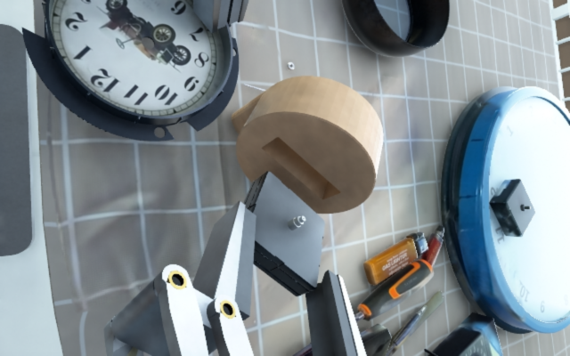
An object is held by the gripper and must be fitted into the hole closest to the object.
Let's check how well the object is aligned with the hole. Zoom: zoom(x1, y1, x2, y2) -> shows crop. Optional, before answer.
zoom(170, 100, 420, 350)
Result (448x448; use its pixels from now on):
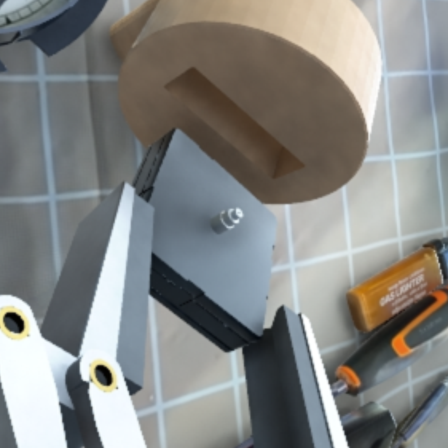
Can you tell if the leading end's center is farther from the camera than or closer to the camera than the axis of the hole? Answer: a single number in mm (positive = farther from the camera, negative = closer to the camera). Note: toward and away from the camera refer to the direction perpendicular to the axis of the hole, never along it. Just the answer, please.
17.0
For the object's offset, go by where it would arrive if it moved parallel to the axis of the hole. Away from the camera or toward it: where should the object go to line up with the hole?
Toward it
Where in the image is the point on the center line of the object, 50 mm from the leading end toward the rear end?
(187, 286)
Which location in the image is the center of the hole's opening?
(236, 127)
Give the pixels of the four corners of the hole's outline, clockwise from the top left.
(162, 86), (193, 66), (306, 166), (273, 179)
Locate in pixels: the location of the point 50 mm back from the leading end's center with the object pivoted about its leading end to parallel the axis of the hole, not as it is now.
(170, 300)
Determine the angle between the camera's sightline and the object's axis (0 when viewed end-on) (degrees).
42.2°
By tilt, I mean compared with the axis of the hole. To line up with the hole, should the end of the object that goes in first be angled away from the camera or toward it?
toward
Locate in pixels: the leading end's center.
(215, 181)
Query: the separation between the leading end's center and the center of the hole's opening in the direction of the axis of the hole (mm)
14.4 mm
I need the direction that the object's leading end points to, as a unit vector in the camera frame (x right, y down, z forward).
[0.19, -0.60, 0.78]
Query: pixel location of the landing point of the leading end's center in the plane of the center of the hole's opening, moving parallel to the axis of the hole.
(226, 153)
